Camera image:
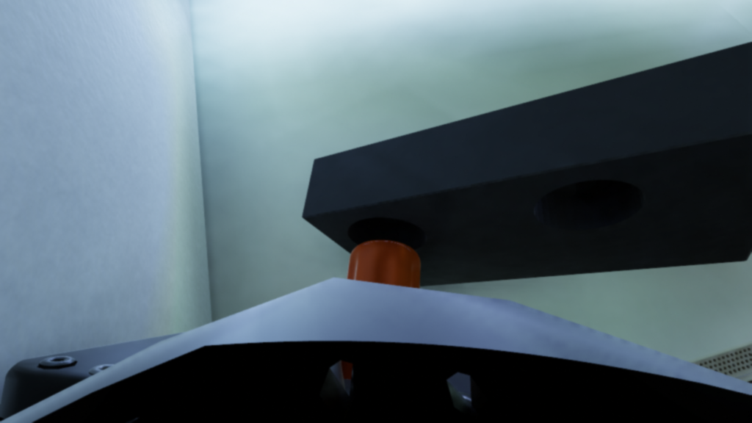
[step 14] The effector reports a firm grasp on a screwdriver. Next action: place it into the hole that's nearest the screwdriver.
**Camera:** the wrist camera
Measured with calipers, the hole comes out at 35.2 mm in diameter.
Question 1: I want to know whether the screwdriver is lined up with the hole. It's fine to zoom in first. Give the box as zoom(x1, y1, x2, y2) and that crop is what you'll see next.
zoom(310, 140, 470, 300)
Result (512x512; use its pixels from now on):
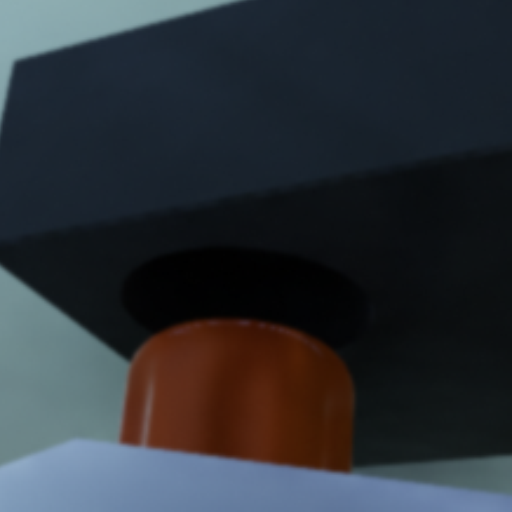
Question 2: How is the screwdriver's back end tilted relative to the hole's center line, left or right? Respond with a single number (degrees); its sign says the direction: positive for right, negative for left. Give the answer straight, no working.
+0.6
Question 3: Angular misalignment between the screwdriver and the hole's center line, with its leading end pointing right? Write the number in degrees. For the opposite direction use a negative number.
-0.6
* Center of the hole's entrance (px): (246, 308)
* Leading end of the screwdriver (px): (242, 355)
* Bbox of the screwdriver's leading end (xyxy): [141, 310, 344, 394]
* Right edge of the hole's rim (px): (373, 320)
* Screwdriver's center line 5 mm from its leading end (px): (239, 389)
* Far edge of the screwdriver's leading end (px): (238, 393)
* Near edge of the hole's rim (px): (252, 248)
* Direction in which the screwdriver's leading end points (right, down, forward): [0.09, -0.87, 0.49]
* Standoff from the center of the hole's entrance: 6.9 mm
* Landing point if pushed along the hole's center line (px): (246, 309)
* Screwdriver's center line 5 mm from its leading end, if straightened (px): (239, 389)
